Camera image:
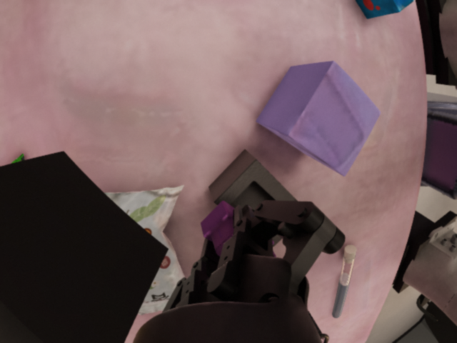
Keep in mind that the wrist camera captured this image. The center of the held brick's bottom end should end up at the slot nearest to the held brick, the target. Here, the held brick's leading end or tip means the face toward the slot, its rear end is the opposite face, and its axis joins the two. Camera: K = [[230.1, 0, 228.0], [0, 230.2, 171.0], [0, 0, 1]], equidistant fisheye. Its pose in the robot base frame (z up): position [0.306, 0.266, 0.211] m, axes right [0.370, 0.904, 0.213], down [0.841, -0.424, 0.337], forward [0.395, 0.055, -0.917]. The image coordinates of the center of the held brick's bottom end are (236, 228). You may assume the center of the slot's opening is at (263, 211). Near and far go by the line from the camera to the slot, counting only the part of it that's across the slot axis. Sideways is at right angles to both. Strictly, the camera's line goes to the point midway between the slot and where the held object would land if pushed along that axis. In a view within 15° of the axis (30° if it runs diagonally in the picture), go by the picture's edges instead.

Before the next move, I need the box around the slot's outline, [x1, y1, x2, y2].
[229, 180, 293, 237]
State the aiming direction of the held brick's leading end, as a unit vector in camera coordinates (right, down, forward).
[-0.24, -0.41, 0.88]
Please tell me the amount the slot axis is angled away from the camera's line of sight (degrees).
37°
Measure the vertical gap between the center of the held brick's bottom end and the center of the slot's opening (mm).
6.3 mm
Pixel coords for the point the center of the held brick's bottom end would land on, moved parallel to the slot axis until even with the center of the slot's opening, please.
(234, 224)
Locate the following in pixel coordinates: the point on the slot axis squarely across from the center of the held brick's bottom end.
(266, 214)
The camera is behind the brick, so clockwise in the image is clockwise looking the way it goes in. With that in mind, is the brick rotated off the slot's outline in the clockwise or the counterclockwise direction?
It's rotated off in the counterclockwise direction.
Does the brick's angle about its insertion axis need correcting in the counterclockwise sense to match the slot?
No.
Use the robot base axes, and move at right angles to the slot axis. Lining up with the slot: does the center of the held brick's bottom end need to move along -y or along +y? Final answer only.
+y
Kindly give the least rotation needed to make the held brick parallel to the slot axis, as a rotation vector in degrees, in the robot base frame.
[0, -5, 0]
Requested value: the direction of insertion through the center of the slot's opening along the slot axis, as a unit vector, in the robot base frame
[0.00, 0.00, -1.00]
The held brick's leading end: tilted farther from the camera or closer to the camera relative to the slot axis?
Closer
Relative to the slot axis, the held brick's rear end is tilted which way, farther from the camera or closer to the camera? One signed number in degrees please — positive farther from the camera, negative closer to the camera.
5
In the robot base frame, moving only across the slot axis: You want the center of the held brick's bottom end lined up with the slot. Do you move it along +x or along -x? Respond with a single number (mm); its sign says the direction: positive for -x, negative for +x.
-1.6
